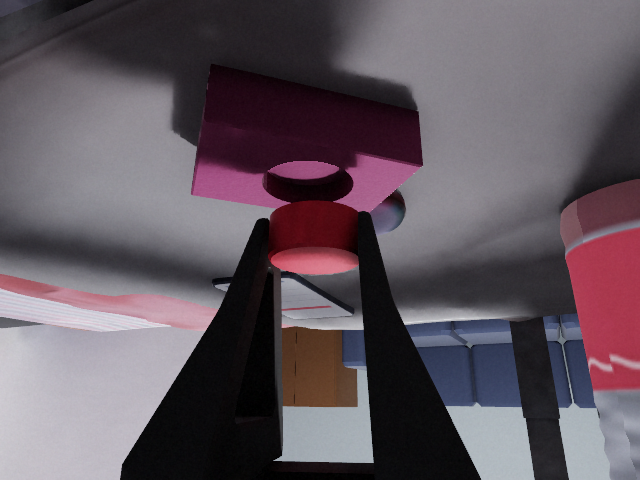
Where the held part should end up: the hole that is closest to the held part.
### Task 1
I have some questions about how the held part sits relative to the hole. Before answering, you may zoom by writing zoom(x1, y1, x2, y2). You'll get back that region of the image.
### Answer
zoom(250, 100, 430, 280)
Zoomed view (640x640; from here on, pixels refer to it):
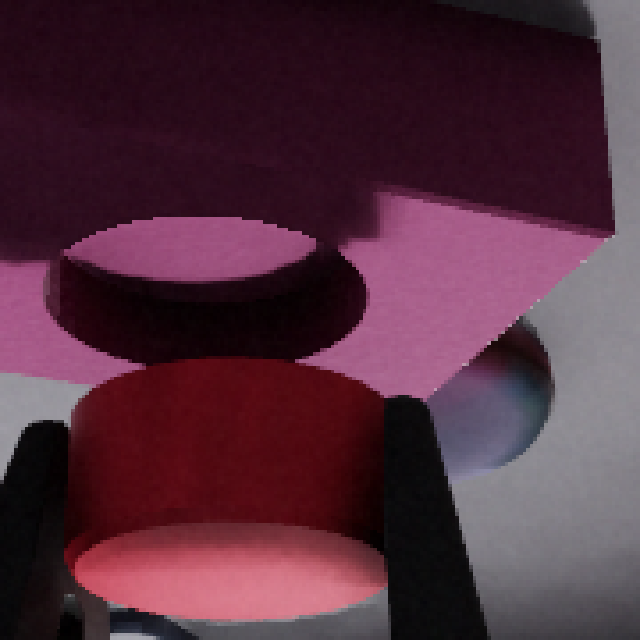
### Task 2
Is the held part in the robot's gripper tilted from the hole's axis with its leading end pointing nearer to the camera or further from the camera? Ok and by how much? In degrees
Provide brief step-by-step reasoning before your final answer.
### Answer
If it were straight, the held part would be seen about 67° from end-on
It's seen about 67° from end-on
Its rear end leans 67 - 67 = 0°
Final answer: 0°
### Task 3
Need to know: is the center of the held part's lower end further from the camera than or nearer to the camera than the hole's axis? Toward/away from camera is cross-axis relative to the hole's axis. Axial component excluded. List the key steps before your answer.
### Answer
Leading end at (234, 429), hole at (205, 301)
Gap along the axis ≈ 15.9 mm
Pushed straight in, it lands at (236, 276)
Its miss has a component of 26.5 px nearer to the camera
Scale that way ≈ 5.0 px/mm
Offset = 26.5 / 5.0 = 5.3 mm
Final answer: Nearer
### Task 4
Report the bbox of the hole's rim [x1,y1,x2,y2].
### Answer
[42, 215, 367, 372]
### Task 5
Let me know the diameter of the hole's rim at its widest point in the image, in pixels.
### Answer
326
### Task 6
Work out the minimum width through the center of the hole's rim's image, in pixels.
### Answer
155
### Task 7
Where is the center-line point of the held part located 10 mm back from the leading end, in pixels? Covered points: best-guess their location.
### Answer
(233, 532)
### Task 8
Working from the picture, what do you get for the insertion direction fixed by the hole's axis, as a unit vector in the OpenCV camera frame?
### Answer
[0.01, -0.93, 0.36]
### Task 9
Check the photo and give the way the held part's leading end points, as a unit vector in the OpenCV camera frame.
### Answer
[0.00, -0.93, 0.36]
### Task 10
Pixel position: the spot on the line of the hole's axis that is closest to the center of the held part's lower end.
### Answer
(201, 451)
